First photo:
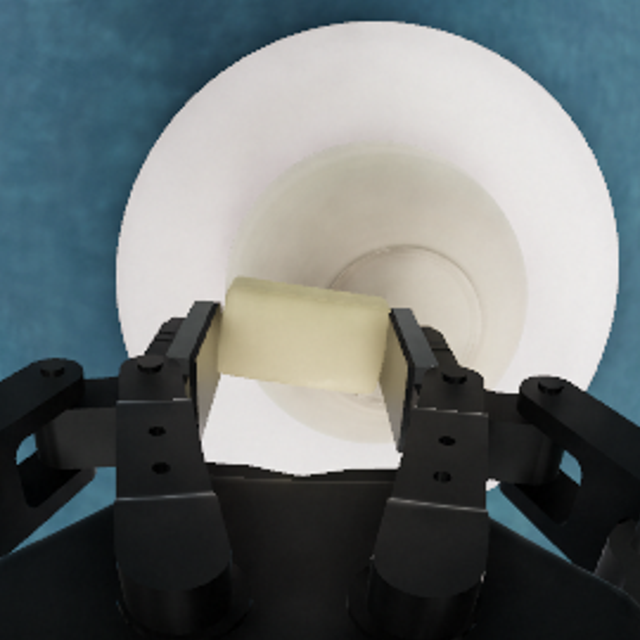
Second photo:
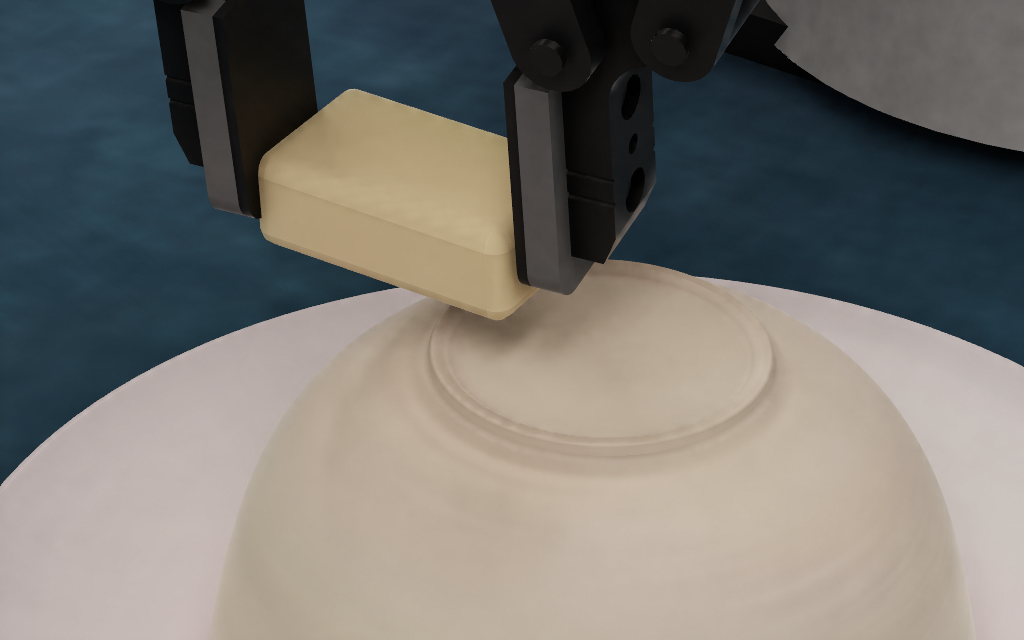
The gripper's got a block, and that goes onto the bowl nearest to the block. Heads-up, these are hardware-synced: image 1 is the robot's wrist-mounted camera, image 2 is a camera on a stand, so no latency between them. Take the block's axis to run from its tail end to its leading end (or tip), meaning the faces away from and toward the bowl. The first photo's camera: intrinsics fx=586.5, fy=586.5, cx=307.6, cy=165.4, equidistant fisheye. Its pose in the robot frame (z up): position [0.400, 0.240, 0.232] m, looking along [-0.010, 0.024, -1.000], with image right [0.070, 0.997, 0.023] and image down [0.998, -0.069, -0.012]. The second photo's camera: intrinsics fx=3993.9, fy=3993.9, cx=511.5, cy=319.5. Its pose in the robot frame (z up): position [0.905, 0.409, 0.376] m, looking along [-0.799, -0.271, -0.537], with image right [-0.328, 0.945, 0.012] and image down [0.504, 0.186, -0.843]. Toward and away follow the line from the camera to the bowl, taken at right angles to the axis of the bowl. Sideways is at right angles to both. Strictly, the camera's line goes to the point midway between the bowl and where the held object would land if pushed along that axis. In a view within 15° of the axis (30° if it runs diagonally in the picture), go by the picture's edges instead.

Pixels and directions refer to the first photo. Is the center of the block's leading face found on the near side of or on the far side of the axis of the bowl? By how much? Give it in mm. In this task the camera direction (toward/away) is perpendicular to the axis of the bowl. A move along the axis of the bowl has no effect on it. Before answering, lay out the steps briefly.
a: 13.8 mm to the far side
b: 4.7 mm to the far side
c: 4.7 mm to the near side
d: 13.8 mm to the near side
The first photo: leading end at (302, 326), bowl at (401, 329)
The second photo: leading end at (425, 245), bowl at (599, 353)
Let g be the gap along the axis, d the offset away from the first photo's camera, and s the offset to the right in the first photo
s ≈ -25.7 mm
In the first photo it looks -15.6 mm out along the axis: 0.32 g + 0.92 d + 0.22 s = -15.6
In the second photo it looks 14.8 mm out along the axis: 0.84 g - 0.54 d = 14.8
Solving: g = 8.7 mm, d = -13.8 mm
Answer: d

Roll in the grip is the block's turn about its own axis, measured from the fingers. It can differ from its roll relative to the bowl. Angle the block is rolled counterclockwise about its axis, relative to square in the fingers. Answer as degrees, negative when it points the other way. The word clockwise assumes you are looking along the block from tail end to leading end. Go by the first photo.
-7

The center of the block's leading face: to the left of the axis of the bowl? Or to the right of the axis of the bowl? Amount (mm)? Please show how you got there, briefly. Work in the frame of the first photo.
Leading end at (302, 326), bowl at (401, 329)
Gap along the axis ≈ 8.6 mm
Pushed straight on, it lands at (302, 318)
Its miss has a component of 88.6 px left
Scale that way ≈ 3.45 px/mm
Offset = 88.6 / 3.45 = 25.7 mm
Answer: 25.7 mm left

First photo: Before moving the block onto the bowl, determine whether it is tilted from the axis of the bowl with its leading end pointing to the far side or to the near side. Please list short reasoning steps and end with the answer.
If it were straight, the block would be seen about 15° from end-on
It's seen about 19° from end-on
Its tail end leans 19 - 15 = 4° to the far side, so its leading end points to the near side
Answer: Near side
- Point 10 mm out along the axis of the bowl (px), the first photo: (407, 338)
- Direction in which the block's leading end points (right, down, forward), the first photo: [-0.01, -0.06, 1.00]
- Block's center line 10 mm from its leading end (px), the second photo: (422, 188)
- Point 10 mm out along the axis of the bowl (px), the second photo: (601, 293)
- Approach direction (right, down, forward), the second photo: [-0.01, 0.84, 0.54]
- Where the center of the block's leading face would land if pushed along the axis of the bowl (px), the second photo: (425, 296)

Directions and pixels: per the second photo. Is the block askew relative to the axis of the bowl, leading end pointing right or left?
Right
